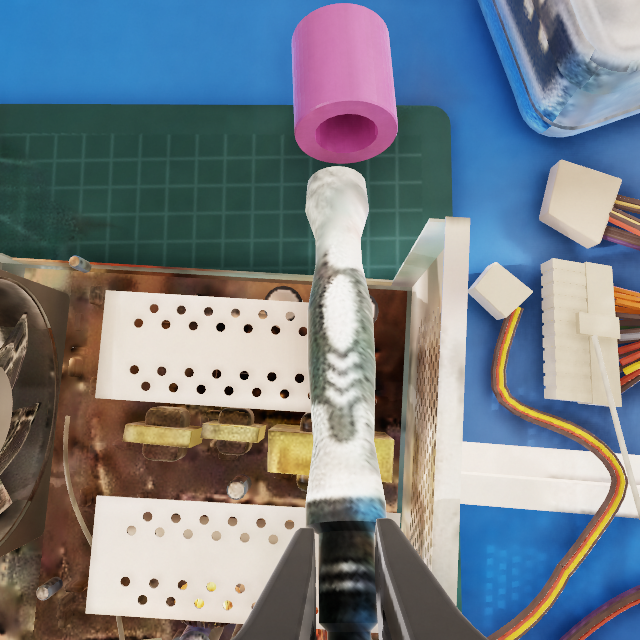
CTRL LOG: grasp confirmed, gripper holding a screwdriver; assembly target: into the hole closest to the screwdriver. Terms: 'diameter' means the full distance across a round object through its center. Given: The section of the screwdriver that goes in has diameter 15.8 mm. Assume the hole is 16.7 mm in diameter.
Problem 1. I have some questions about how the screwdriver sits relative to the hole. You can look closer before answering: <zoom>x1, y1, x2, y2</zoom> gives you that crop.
<zoom>140, 0, 520, 380</zoom>
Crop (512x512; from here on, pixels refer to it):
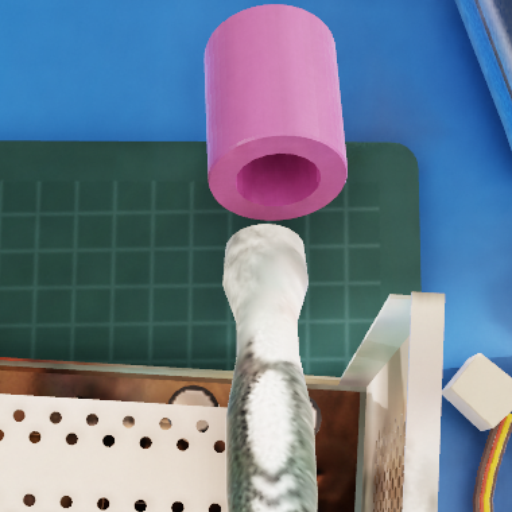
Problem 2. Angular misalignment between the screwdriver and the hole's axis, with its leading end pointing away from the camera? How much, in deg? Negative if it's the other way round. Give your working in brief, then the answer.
If it were straight, the screwdriver would be seen about 58° from end-on
It's seen about 51° from end-on
Its back end leans 58 - 51 = 7° toward the camera, so its leading end points away from the camera
Final answer: 7
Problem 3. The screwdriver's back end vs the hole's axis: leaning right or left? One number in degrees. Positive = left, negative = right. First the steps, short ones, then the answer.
Leading end at [264, 247]
50 mm back along its center line: [270, 491]
If it were straight, that would be at [279, 502]
The difference has a component of 7.8 px left
At about 5.98 px/mm, that's 7.8 / 5.98 = 1.3 mm
Its back end leans asin(1.3 / 50) = 1° that way, so its leading end points right
Final answer: 1
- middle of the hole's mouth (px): [277, 181]
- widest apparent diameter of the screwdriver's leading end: 79 px
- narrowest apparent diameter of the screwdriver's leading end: 50 px
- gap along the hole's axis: 14.7 mm
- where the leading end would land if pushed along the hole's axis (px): [260, 182]
